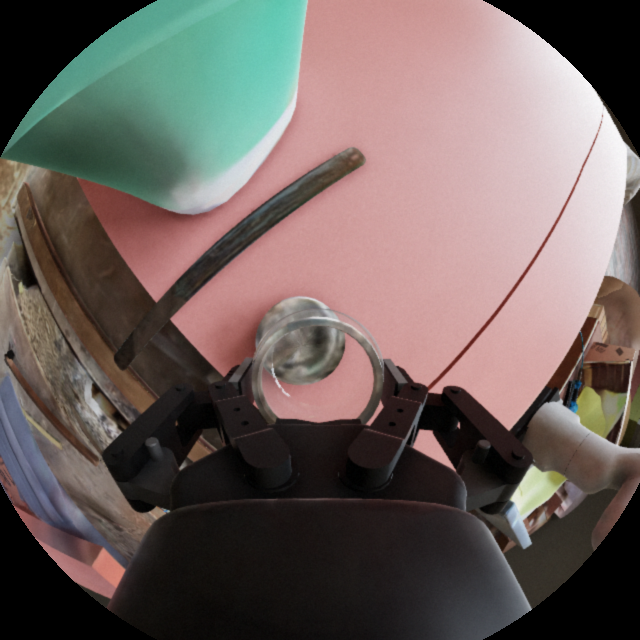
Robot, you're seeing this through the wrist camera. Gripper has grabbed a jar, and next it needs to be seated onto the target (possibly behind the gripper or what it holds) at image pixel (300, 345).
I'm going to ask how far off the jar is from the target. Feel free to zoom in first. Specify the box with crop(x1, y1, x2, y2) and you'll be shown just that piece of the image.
crop(230, 290, 390, 450)
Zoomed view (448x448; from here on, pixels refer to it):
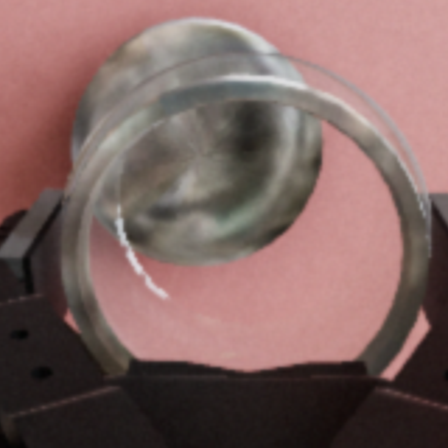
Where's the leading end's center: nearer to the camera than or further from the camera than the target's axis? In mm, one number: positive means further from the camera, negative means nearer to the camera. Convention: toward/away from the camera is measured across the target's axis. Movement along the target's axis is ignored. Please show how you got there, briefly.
Leading end at (248, 202), target at (197, 155)
Gap along the axis ≈ 7.1 mm
Pushed straight on, it lands at (245, 193)
Its miss has a component of 46.4 px further from the camera
Scale that way ≈ 3.55 px/mm
Offset = 46.4 / 3.55 = 13.1 mm
Final answer: 13.1
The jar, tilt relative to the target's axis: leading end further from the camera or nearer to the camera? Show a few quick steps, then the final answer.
If it were straight, the jar would be seen about 20° from end-on
It's seen about 11° from end-on
Its rear end leans 20 - 11 = 9° nearer to the camera, so its leading end points further from the camera
Final answer: Further
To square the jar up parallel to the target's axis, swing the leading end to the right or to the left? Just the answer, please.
Left
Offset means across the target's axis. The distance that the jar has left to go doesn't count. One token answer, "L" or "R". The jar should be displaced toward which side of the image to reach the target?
L
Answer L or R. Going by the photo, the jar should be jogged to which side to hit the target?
L
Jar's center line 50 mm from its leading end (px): (245, 250)
